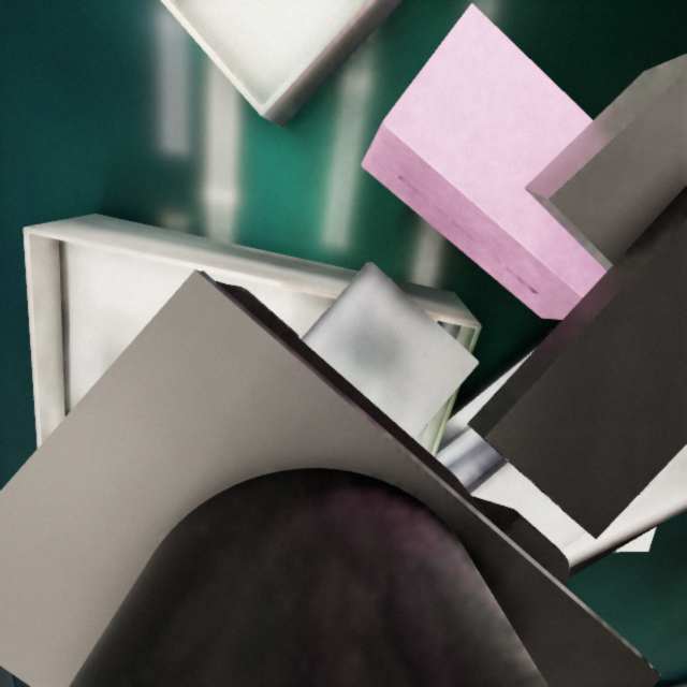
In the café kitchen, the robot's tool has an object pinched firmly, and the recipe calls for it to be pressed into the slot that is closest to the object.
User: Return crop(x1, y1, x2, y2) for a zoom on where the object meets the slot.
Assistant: crop(250, 90, 650, 490)
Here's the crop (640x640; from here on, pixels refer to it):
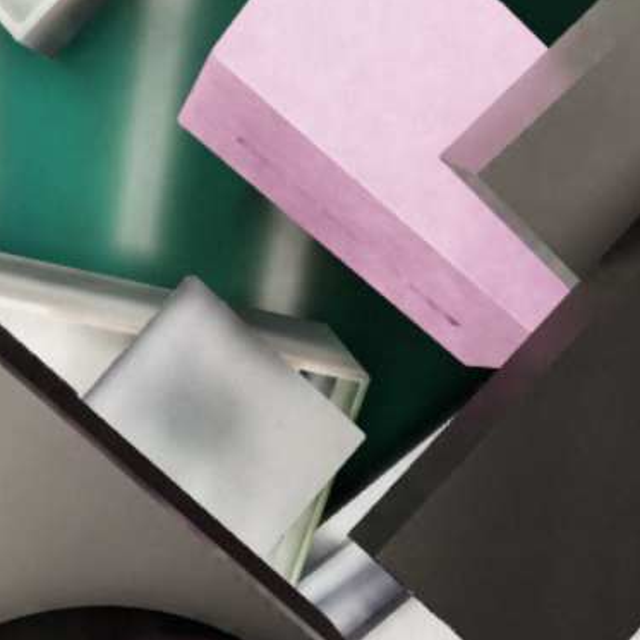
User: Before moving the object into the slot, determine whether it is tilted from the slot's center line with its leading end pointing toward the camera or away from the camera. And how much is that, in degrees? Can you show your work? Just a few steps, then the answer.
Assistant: If it were straight, the object would be seen about 81° from end-on
It's seen about 78° from end-on
Its tail end leans 81 - 78 = 3° toward the camera, so its leading end points away from the camera
Answer: Away, 3 deg
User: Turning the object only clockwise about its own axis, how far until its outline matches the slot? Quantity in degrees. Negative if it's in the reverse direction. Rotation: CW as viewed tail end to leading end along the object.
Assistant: 1
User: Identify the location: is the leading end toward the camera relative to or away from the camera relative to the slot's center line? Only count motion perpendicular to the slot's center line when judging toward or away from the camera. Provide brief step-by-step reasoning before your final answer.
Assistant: Leading end at (280, 356), slot at (351, 235)
Gap along the axis ≈ 24.3 mm
Pushed straight in, it lands at (340, 277)
Its miss has a component of 40.3 px away from the camera
Scale that way ≈ 1.46 px/mm
Offset = 40.3 / 1.46 = 27.6 mm
Answer: Away
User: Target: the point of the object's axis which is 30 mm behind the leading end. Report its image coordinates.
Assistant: (200, 448)
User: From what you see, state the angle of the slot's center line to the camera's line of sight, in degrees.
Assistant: 70 deg
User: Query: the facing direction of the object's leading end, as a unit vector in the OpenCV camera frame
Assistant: [0.66, -0.75, 0.04]
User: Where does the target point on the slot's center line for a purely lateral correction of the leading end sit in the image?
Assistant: (280, 329)
